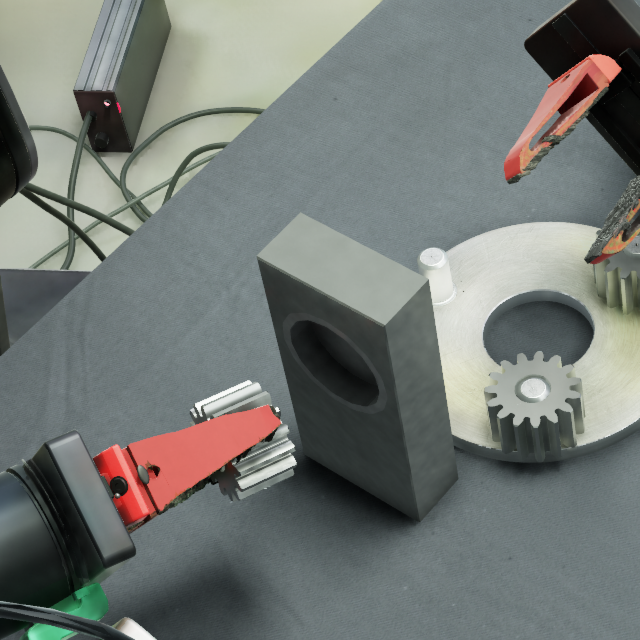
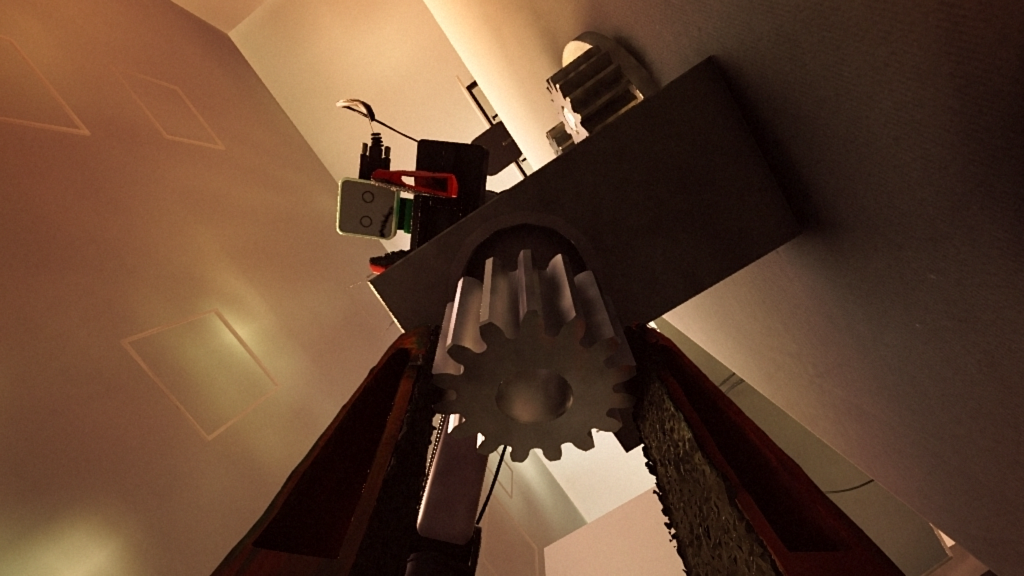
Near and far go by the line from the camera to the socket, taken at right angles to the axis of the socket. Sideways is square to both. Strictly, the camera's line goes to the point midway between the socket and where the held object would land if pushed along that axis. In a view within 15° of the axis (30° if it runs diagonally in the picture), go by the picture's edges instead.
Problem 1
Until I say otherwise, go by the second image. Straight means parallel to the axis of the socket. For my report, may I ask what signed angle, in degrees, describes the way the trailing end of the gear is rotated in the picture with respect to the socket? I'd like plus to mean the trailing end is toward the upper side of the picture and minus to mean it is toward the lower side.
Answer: -21°
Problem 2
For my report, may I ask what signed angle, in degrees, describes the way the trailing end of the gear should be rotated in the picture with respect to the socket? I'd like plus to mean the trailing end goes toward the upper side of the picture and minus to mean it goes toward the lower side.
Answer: +21°
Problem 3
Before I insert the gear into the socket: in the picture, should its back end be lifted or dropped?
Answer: Lifted
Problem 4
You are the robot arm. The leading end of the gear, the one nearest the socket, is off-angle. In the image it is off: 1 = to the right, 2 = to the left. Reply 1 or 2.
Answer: 2
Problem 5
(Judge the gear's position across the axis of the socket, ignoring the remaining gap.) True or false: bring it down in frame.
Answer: False
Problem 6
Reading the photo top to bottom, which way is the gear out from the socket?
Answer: Toward the bottom
